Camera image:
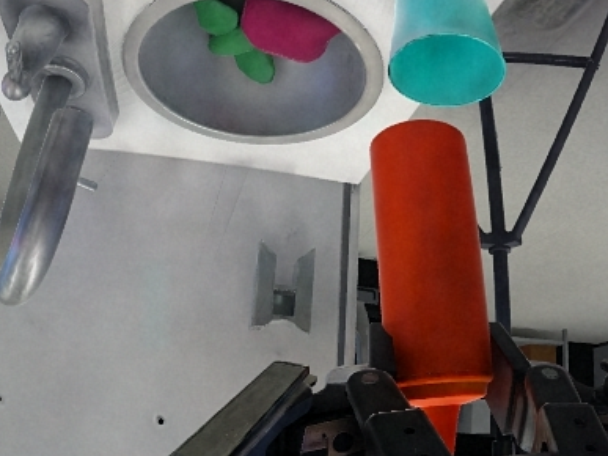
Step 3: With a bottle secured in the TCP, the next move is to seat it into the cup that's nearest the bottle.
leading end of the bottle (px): (417, 144)
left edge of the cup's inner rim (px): (390, 75)
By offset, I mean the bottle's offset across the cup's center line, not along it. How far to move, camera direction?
3 mm away from the camera.
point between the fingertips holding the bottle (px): (433, 348)
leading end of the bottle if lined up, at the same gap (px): (452, 147)
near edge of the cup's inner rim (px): (446, 34)
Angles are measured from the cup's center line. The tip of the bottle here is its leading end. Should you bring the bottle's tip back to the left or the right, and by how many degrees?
The right, 4°
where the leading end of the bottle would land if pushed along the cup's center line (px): (414, 70)
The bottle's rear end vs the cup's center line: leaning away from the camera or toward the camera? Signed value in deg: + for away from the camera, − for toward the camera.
0
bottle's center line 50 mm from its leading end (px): (430, 273)
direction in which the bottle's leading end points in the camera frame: [-0.03, -0.96, 0.27]
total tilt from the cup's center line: 4 degrees
